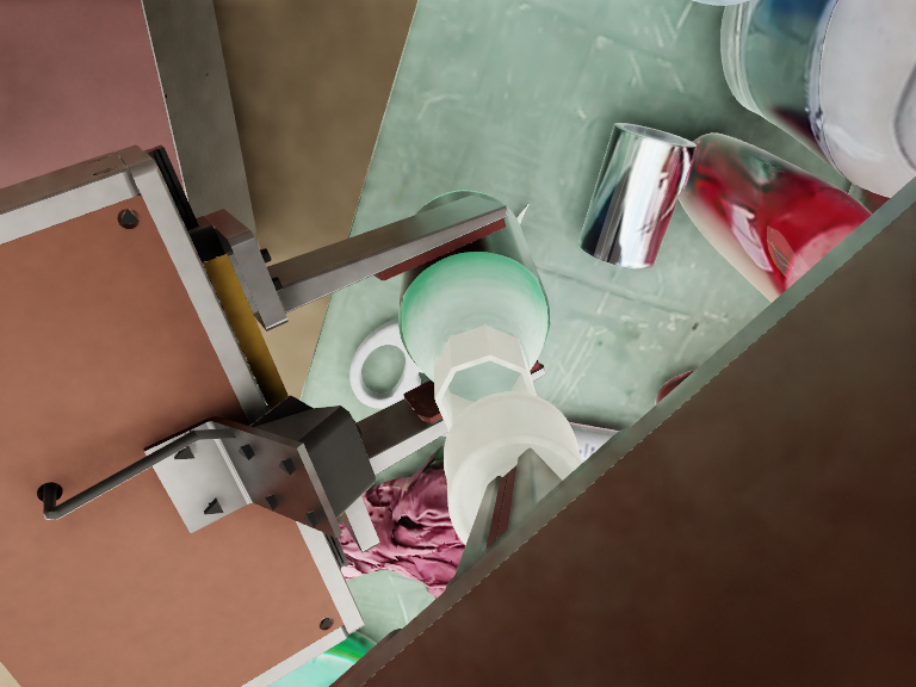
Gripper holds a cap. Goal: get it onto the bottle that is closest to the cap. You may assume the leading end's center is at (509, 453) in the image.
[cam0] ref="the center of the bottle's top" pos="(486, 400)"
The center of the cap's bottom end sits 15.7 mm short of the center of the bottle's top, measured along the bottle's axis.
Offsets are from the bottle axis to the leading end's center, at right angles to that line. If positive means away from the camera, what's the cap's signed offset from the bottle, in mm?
+5 mm
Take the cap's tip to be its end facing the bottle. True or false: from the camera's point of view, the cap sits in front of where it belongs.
False
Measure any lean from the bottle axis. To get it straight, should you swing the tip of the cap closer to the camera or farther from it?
closer
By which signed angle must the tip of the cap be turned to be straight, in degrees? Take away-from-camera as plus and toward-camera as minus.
-13°
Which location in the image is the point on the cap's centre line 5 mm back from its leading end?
(511, 461)
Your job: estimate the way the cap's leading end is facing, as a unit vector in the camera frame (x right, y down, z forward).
[-0.02, -0.24, 0.97]
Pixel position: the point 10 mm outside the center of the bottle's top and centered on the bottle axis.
(490, 422)
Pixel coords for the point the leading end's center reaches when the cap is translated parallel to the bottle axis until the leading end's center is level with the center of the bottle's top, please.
(503, 416)
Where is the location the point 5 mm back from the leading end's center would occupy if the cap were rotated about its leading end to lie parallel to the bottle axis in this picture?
(512, 465)
